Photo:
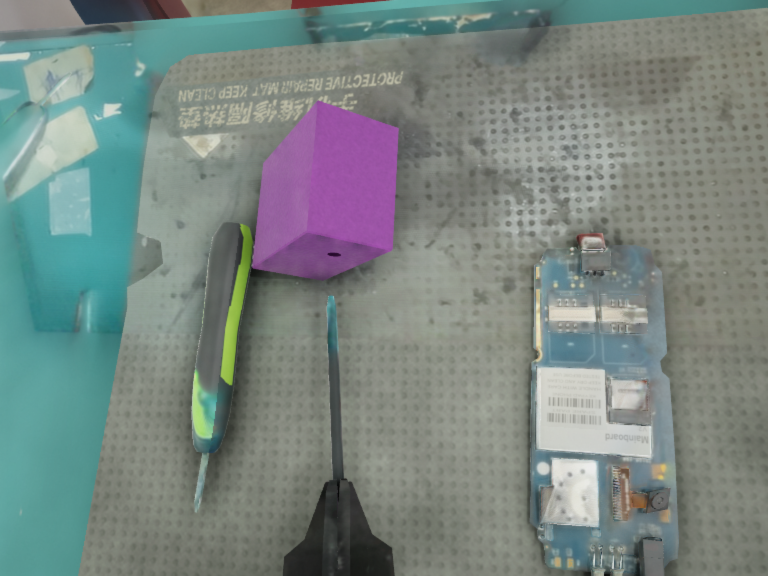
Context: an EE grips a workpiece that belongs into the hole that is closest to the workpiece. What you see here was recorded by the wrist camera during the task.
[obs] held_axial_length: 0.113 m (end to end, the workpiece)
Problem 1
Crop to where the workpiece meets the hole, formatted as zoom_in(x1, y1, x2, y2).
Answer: zoom_in(250, 220, 400, 370)
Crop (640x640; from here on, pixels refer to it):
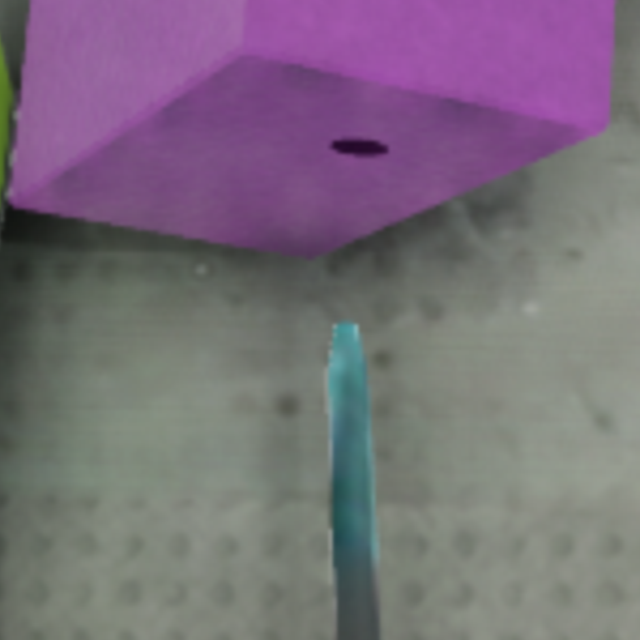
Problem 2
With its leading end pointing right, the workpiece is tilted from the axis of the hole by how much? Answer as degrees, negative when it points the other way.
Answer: -6
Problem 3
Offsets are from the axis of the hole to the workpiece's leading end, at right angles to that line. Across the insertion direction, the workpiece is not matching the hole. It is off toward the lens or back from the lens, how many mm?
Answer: Back from the lens, 8.3 mm.
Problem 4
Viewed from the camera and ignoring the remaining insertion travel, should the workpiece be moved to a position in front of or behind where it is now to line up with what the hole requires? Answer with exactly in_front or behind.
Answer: in_front
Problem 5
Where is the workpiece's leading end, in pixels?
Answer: (345, 325)
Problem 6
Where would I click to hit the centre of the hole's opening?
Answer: (359, 147)
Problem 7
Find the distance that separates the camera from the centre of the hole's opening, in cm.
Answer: 19.0 cm
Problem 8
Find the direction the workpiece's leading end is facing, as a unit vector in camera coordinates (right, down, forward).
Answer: [-0.07, -0.95, 0.32]
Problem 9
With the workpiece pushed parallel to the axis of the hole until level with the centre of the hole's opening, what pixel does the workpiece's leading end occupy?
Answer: (356, 174)
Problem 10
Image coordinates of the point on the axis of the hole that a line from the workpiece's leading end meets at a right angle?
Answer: (348, 305)
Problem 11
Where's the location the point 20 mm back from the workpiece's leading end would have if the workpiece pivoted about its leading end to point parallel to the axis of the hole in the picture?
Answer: (328, 565)
